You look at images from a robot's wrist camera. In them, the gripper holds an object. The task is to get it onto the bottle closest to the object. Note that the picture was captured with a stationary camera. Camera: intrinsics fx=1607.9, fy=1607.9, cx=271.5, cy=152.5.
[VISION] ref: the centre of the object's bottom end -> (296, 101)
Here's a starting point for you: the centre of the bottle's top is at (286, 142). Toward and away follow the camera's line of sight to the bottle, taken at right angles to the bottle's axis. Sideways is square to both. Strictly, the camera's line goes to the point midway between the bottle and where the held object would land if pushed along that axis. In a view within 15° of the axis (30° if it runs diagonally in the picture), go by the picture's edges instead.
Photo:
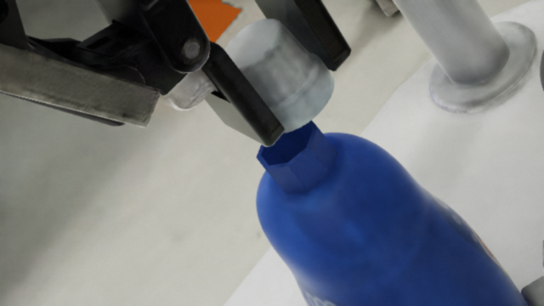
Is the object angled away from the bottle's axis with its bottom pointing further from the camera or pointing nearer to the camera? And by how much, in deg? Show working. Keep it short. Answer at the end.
Bottom at (296, 101)
20 mm back along its center line: (258, 51)
If it were straight, that would be at (258, 52)
The difference has a component of 0.2 px further from the camera
At about 1.96 px/mm, that's 0.2 / 1.96 = 0.1 mm
Its back end leans asin(0.1 / 20) = 0° that way
Final answer: 0°
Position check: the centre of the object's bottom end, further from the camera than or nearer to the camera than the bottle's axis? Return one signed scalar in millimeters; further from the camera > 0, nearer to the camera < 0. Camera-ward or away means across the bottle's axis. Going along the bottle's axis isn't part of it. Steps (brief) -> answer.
Bottom at (296, 101), bottle at (286, 142)
Gap along the axis ≈ 5.0 mm
Pushed straight on, it lands at (305, 113)
Its miss has a component of 10.9 px further from the camera
Scale that way ≈ 2.06 px/mm
Offset = 10.9 / 2.06 = 5.3 mm
Final answer: 5.3
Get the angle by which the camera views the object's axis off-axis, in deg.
56
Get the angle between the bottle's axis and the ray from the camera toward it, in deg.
55
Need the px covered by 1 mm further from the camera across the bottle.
2.1
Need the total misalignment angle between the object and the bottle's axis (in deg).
0
